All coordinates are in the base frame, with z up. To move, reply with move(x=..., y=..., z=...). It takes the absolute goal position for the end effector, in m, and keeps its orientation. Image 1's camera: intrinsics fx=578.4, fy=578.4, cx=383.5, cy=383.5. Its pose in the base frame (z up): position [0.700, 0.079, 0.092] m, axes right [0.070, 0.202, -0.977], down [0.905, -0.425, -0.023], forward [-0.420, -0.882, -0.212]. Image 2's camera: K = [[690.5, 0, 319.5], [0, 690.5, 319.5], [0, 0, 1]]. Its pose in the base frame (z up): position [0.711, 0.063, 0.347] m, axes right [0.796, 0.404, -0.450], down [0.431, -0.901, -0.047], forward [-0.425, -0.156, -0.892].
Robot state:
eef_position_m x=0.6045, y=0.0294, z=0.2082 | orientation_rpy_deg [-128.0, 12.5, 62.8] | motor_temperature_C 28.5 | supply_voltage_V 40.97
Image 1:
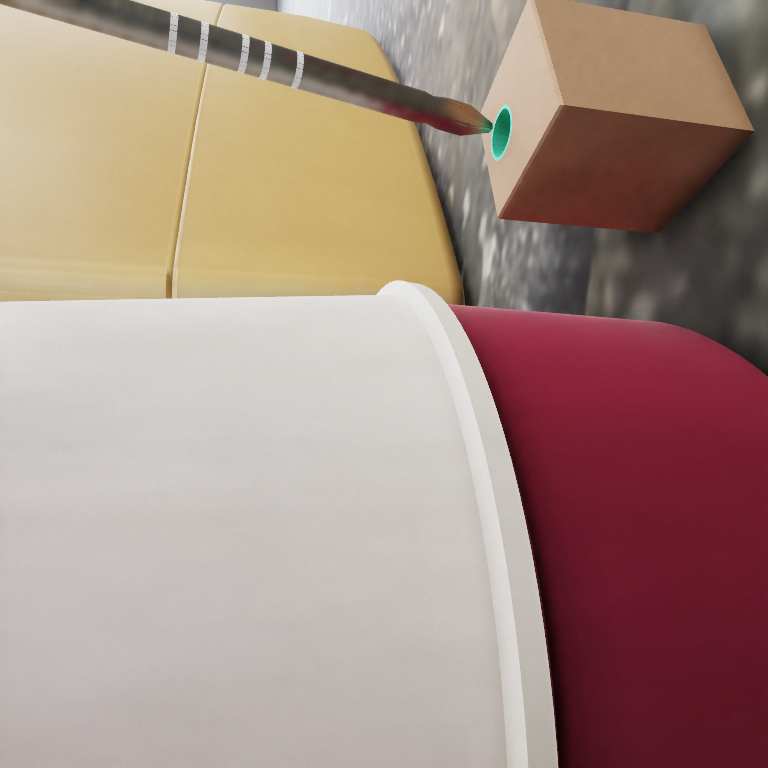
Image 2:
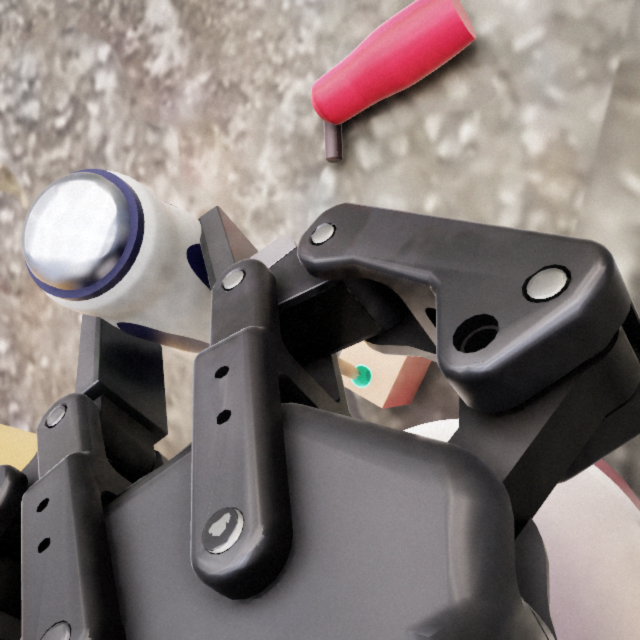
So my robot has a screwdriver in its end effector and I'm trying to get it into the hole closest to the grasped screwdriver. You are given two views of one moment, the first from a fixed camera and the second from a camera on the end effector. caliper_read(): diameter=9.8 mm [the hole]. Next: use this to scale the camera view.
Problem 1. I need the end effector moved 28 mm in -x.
move(x=0.5765, y=0.0294, z=0.2082)
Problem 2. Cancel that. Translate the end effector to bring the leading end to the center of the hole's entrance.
move(x=0.6055, y=0.0294, z=0.2064)
